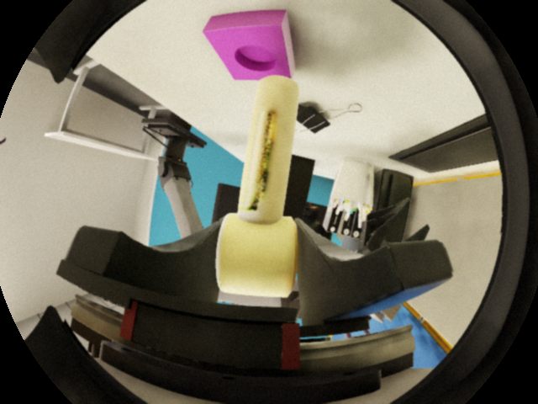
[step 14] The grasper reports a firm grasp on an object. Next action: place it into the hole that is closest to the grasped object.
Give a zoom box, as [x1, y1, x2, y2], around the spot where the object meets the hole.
[100, 0, 390, 290]
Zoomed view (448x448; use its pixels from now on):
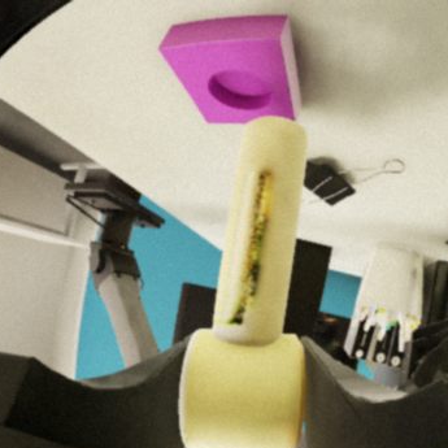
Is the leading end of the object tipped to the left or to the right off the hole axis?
left
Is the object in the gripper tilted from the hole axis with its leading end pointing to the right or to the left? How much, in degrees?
left, 7°
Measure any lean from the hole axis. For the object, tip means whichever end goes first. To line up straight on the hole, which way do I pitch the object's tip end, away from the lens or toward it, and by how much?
Away from the lens, 3°
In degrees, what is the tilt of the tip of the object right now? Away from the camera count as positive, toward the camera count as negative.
-3°
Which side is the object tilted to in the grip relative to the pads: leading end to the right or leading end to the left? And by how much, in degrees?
right, 4°
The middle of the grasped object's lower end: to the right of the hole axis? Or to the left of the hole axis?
right
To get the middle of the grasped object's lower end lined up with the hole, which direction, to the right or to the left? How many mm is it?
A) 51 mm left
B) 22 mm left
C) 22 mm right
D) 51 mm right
B
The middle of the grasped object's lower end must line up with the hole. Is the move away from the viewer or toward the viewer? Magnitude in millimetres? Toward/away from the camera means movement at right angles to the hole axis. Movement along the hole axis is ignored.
away, 8 mm
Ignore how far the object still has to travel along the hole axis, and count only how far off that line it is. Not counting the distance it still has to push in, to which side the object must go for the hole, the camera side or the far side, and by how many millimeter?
To the far side, 8 mm.
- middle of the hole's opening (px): (239, 91)
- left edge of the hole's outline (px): (207, 85)
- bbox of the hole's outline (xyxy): [207, 70, 272, 109]
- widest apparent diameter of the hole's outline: 66 px
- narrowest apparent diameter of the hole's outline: 38 px
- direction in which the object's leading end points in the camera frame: [0.10, -0.99, -0.11]
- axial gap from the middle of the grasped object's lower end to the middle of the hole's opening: 24 mm
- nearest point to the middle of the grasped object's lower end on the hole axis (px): (228, 126)
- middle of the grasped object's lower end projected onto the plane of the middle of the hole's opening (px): (284, 93)
